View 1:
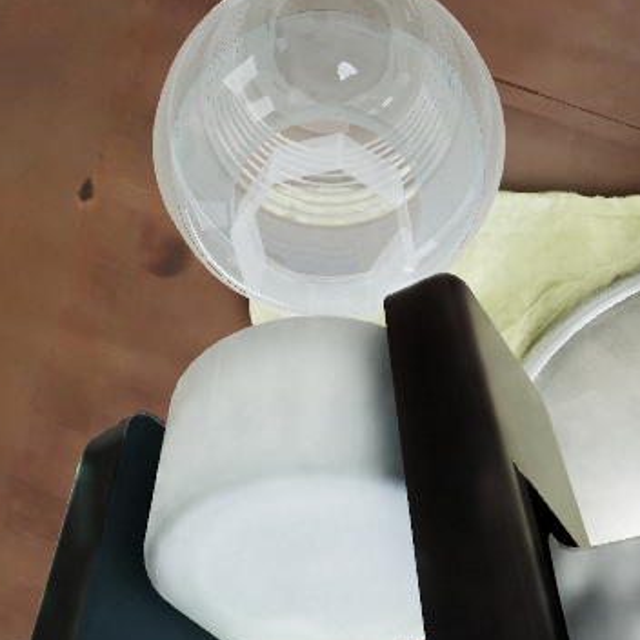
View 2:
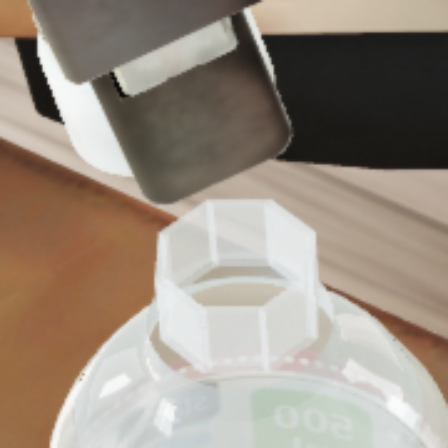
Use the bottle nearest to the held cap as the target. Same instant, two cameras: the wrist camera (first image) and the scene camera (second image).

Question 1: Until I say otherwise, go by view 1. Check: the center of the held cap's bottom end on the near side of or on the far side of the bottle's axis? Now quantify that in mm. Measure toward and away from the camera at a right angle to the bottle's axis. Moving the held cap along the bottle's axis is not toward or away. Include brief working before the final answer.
View 1: leading end at x=319, y=427, bottle at x=325, y=248
View 2: leading end at x=172, y=103, bottle at x=236, y=256
Let g be the gap along the axis, d the offset away from view 1's camera, and s the offset to the right in view 1
s ≈ 0.1 mm
In view 1 it looks 18.0 mm out along the axis: 0.37 g + 0.93 d = 18.0
In view 2 it looks 21.9 mm out along the axis: 0.69 g + 0.25 d - 0.68 s = 21.9
Solving: g = 29.0 mm, d = 7.8 mm
=> Far side, 7.8 mm
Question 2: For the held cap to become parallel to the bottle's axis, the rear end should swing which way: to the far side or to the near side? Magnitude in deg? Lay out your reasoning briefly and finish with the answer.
Leading end at x=319, y=427
10 mm back along its center line: x=318, y=511
If it were straight, that would be at x=316, y=493
The difference has a component of 20.5 px to the far side
At about 8.93 px/mm, that's 20.5 / 8.93 = 2.3 mm
Its rear end leans asin(2.3 / 10) = 13° that way, so its leading end points to the near side
=> Near side, 13°
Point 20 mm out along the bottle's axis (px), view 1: x=322, y=318
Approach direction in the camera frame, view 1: [0.02, -0.40, 0.92]
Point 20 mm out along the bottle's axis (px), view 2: x=228, y=158
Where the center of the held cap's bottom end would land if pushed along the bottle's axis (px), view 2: x=185, y=247
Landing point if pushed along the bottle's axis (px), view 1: x=323, y=301
